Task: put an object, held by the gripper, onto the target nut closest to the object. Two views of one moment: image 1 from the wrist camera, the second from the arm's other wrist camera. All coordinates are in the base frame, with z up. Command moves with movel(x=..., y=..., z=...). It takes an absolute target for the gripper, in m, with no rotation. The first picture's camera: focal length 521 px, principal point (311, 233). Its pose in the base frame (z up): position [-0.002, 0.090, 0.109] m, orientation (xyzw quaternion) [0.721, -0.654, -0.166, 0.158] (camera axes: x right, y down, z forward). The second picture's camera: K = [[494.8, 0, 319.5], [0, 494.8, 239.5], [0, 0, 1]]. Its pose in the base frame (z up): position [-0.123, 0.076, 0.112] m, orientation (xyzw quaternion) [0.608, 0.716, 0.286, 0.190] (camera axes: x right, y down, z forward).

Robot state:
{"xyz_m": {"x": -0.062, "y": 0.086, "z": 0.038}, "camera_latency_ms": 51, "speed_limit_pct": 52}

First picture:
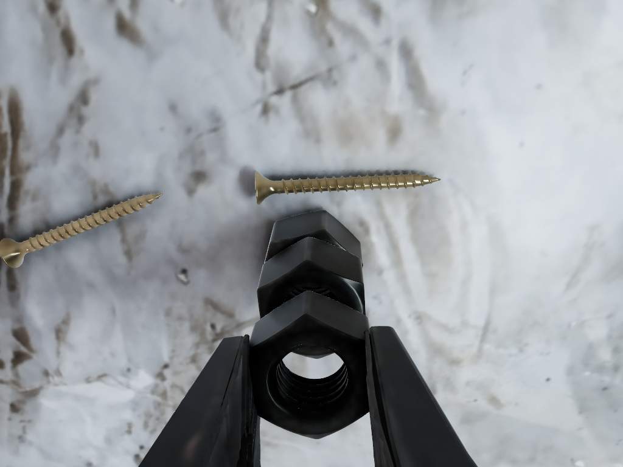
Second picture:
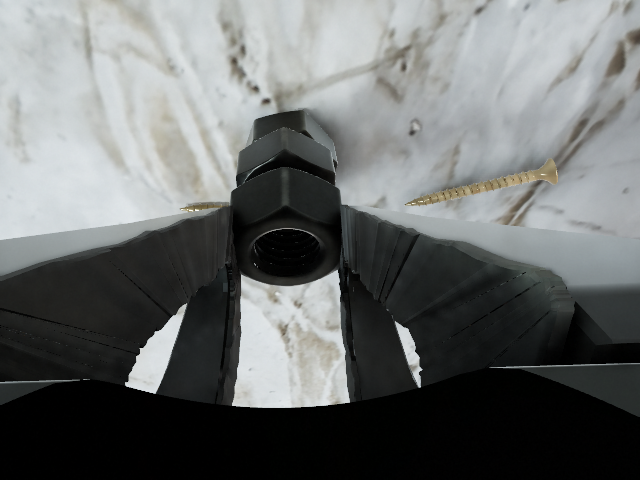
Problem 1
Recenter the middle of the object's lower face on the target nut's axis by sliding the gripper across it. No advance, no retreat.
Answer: movel(x=-0.059, y=0.087, z=0.038)
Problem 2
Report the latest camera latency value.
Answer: 51 ms
